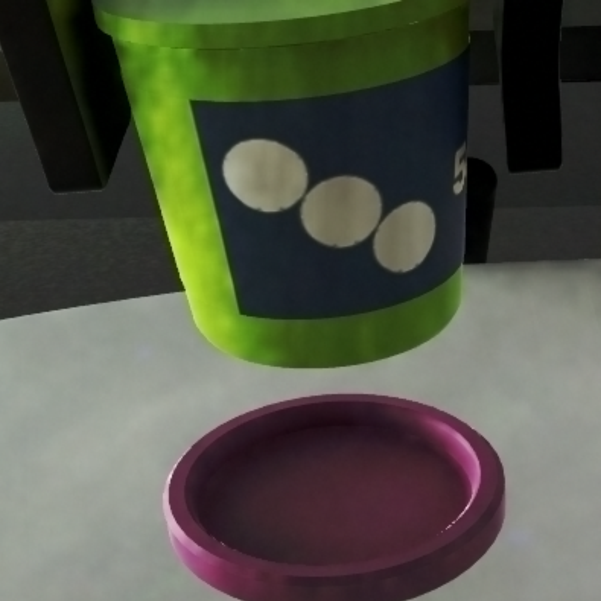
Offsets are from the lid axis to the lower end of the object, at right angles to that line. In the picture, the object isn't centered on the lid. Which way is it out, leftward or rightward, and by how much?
Rightward, 1.6 mm
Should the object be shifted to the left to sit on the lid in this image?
Yes
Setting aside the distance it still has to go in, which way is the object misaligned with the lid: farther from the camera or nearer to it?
Farther
